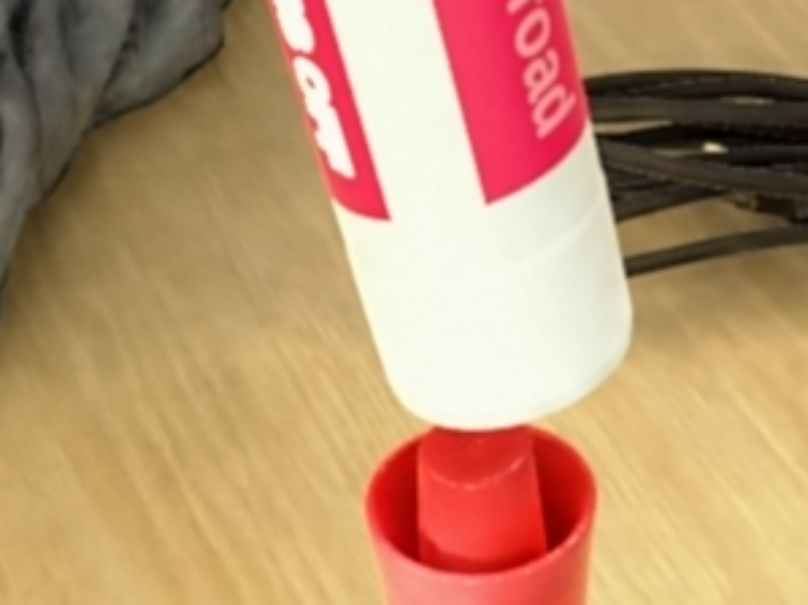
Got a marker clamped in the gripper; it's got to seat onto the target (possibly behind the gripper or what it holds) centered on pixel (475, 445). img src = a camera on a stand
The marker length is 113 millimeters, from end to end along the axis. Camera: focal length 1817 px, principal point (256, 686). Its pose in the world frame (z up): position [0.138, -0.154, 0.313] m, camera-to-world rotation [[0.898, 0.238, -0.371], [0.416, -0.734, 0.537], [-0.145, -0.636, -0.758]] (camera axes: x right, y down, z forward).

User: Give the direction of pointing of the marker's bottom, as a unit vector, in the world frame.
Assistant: [0.19, -0.02, -0.98]
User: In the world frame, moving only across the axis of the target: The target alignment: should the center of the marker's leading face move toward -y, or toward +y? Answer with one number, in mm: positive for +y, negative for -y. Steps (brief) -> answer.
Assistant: Move to the right ≈ -3.1 mm, along [0.92, 0.38, 0.00]
Move away from the viewer ≈ 1.4 mm, along [-0.38, 0.92, 0.00]
y: -3.1 × 0.38 + 1.4 × 0.92 = 0.1 mm
So: 0.1
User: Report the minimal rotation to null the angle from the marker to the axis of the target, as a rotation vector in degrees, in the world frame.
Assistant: [1, 11, 0]
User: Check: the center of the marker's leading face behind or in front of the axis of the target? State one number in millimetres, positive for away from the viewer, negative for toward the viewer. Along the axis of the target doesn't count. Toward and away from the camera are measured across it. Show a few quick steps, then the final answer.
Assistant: Bottom at (511, 353), target at (475, 445)
Gap along the axis ≈ 10.1 mm
Pushed straight on, it lands at (516, 453)
Its miss has a component of 11.9 px toward the viewer
Scale that way ≈ 8.78 px/mm
Offset = 11.9 / 8.78 = 1.4 mm
So: -1.4
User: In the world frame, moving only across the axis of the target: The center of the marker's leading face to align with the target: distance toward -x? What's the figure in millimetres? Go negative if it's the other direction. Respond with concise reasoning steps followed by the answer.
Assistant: Move to the right ≈ -3.1 mm, along [0.92, 0.38, 0.00]
Move away from the viewer ≈ 1.4 mm, along [-0.38, 0.92, 0.00]
x: -3.1 × 0.92 + 1.4 × -0.38 = -3.4 mm
So: 3.4
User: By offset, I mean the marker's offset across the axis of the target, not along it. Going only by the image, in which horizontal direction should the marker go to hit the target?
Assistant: Leftward
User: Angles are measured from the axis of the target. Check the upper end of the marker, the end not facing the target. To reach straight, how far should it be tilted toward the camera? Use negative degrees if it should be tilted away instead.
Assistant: 5°
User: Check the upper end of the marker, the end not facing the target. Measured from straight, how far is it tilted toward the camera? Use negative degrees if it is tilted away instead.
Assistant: -5°
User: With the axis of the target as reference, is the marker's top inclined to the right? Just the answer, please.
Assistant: no
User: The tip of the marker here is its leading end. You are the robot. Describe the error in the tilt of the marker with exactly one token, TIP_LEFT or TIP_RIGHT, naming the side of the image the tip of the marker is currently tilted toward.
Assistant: TIP_RIGHT
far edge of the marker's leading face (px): (507, 285)
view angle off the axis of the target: 47°
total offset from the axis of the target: 3.4 mm
